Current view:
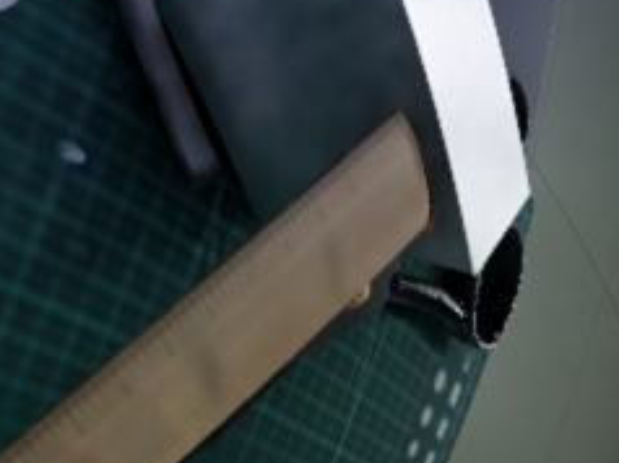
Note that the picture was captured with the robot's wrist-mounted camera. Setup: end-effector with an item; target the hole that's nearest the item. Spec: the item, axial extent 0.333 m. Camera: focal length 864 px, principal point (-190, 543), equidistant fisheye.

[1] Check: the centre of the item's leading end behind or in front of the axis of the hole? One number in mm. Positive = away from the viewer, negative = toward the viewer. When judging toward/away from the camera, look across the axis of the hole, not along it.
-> -11.4
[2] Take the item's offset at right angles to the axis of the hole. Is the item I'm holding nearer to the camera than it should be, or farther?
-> It's nearer than it should be.
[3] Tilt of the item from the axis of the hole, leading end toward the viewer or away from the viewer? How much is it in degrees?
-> Toward, 0.2 deg
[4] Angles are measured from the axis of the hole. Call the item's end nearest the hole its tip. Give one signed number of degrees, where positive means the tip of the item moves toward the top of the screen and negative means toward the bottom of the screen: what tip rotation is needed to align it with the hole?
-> 5.2
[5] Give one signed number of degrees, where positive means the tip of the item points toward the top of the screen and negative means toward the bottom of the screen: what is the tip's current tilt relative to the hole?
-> -5.2
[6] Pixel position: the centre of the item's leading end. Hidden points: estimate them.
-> (417, 169)
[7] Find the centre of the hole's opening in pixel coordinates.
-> (419, 173)
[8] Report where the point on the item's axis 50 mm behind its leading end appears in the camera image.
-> (266, 312)
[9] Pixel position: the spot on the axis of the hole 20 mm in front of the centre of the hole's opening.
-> (376, 227)
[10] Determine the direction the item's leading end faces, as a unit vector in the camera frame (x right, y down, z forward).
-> [0.77, -0.64, -0.08]
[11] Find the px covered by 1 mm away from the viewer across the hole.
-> 3.0
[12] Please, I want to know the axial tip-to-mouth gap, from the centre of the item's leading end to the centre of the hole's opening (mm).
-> 10.1 mm
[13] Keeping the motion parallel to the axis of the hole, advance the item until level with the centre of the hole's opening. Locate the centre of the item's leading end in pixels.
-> (438, 143)
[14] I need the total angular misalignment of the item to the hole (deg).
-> 5.2 deg
